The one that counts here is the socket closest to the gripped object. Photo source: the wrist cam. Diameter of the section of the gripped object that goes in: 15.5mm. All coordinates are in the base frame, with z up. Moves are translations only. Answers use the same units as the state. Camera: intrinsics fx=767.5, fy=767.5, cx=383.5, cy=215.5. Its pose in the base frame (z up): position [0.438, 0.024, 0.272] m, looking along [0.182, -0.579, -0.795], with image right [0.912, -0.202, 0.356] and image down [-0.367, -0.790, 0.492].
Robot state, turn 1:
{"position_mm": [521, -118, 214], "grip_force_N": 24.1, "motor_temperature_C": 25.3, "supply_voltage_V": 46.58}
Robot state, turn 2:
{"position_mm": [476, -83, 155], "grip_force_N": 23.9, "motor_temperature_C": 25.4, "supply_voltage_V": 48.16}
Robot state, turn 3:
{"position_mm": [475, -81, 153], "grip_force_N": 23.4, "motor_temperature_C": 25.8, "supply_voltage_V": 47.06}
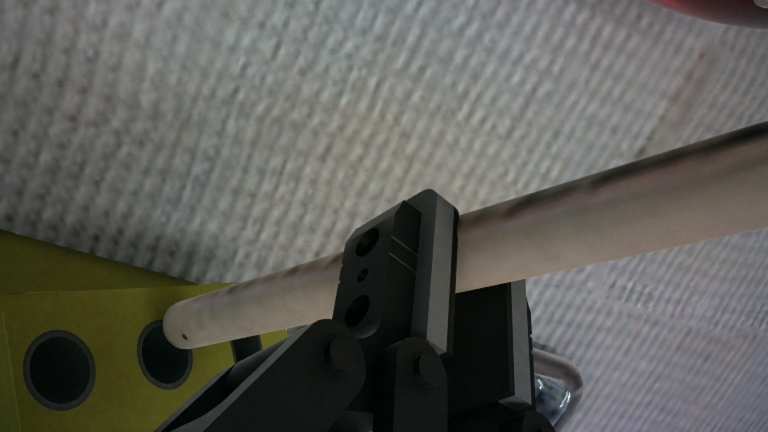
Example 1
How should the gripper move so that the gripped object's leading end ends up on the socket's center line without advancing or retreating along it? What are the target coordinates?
[470, -83, 161]

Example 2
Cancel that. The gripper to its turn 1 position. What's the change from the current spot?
[46, -37, 61]

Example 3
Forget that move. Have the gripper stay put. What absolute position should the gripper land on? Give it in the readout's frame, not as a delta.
[475, -81, 153]
